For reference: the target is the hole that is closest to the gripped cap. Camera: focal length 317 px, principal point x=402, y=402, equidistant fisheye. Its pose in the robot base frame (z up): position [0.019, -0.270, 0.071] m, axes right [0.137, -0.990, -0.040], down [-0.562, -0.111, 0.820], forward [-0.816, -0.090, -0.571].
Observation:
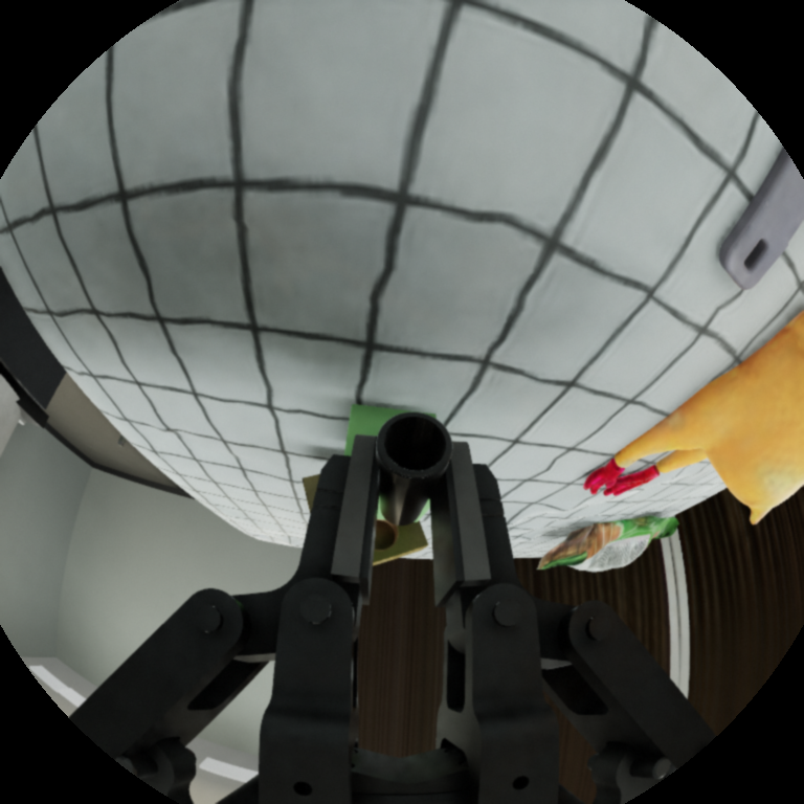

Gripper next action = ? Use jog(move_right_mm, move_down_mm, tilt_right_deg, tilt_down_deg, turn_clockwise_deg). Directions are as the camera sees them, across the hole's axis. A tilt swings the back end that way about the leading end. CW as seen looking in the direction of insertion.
jog(-3.3, -0.6, 4, 2, 0)
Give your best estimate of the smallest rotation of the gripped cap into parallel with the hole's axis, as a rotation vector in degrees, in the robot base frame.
[0, -2, -4]
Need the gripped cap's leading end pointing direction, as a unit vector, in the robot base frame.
[-1.00, -0.07, 0.03]
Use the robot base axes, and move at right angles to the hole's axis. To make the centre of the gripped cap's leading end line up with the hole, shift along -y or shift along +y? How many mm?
3.3 mm +y
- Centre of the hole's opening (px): x=379, y=532
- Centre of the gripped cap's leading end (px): x=400, y=506
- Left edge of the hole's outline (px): x=361, y=531
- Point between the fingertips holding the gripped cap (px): x=408, y=481
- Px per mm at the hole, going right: 2.1
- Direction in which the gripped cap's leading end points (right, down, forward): [-0.07, 0.60, 0.80]
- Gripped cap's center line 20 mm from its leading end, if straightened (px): x=410, y=486
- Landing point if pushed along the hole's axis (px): x=386, y=533
